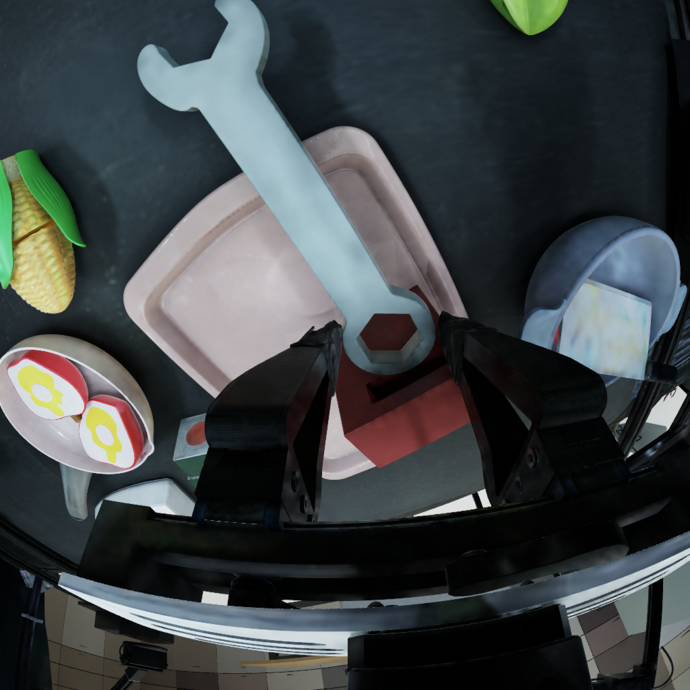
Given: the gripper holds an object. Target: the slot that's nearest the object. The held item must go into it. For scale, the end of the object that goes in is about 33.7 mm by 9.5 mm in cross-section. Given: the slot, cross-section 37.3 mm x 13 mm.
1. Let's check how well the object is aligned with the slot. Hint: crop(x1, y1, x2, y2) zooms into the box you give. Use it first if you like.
crop(110, 80, 530, 500)
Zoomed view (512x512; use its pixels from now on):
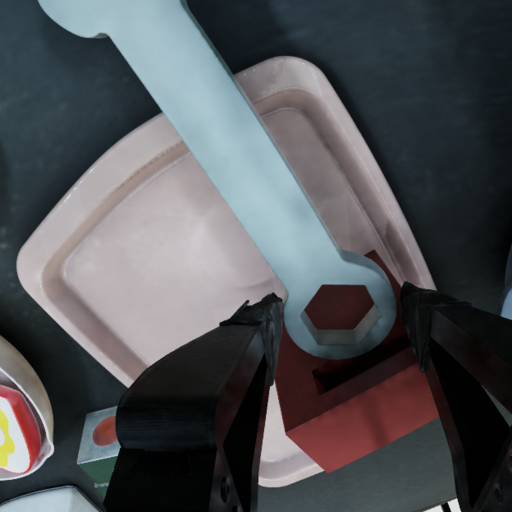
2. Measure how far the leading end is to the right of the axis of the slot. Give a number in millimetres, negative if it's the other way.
3.1
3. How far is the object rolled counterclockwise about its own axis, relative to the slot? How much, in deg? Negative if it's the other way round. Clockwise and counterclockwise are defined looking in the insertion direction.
-6
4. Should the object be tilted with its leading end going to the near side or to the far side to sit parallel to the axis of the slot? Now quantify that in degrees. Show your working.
Leading end at (362, 345)
50 mm back along its center line: (293, 232)
If it were straight, that would be at (293, 240)
The difference has a component of 7.5 px to the far side
At about 1.49 px/mm, that's 7.5 / 1.49 = 5.0 mm
Its rear end leans asin(5.0 / 50) = 6° that way, so its leading end points to the near side
So: 6° to the far side
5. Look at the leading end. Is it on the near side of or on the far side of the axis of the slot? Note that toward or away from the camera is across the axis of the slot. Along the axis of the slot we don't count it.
far side
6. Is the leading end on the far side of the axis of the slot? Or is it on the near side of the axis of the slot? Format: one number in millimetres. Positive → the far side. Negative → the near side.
4.0
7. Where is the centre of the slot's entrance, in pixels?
(360, 358)
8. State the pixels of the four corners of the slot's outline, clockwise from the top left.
(311, 371), (399, 321), (413, 343), (318, 396)
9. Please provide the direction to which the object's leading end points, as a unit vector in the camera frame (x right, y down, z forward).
[0.51, 0.71, 0.49]
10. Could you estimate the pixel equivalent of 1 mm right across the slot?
2.8
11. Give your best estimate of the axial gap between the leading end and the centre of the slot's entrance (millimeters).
0.7
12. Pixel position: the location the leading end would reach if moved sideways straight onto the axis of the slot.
(359, 357)
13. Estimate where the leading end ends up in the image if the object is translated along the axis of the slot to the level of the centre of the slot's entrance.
(363, 347)
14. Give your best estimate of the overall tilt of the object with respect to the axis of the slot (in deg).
6
